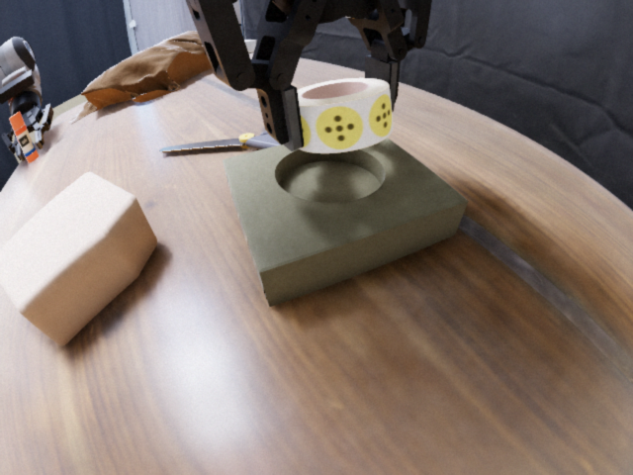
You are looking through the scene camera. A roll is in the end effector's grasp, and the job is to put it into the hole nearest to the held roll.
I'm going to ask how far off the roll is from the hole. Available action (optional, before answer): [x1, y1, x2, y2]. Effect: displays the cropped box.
[210, 50, 430, 270]
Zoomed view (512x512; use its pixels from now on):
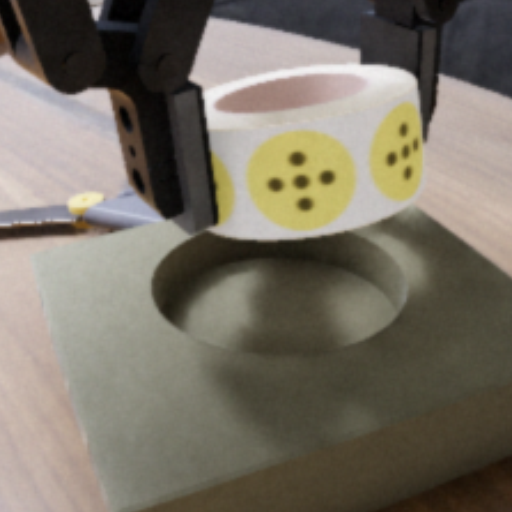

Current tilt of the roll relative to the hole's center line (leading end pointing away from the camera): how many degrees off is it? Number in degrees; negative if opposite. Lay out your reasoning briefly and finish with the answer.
Leading end at [307, 188]
20 mm back along its center line: [295, 118]
If it were straight, that would be at [309, 118]
The difference has a component of 1.1 px farther from the camera
At about 1.14 px/mm, that's 1.1 / 1.14 = 1.0 mm
Its top leans asin(1.0 / 20) = 3° that way, so its leading end points closer to the camera
=> -3

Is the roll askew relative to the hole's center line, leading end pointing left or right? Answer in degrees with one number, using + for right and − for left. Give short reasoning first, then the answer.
Leading end at [307, 188]
20 mm back along its center line: [295, 118]
If it were straight, that would be at [309, 118]
The difference has a component of 13.9 px left
At about 3.95 px/mm, that's 13.9 / 3.95 = 3.5 mm
Its top leans asin(3.5 / 20) = 10° that way, so its leading end points right
=> 10

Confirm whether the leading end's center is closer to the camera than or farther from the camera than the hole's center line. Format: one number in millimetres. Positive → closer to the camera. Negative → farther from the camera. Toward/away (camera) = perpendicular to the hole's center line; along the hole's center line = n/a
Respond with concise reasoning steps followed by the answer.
Leading end at [307, 188], hole at [279, 276]
Gap along the axis ≈ 18.0 mm
Pushed straight in, it lands at [306, 246]
Its miss has a component of 29.8 px farther from the camera
Scale that way ≈ 1.82 px/mm
Offset = 29.8 / 1.82 = 16.4 mm
=> -16.4

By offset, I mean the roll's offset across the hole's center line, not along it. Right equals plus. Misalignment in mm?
7.1 mm
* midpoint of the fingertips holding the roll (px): [298, 167]
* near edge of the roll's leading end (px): [308, 238]
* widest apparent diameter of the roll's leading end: 235 px
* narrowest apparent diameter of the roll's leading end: 85 px
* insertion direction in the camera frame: [0.02, 0.70, 0.71]
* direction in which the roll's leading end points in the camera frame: [0.19, 0.73, 0.65]
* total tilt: 11°
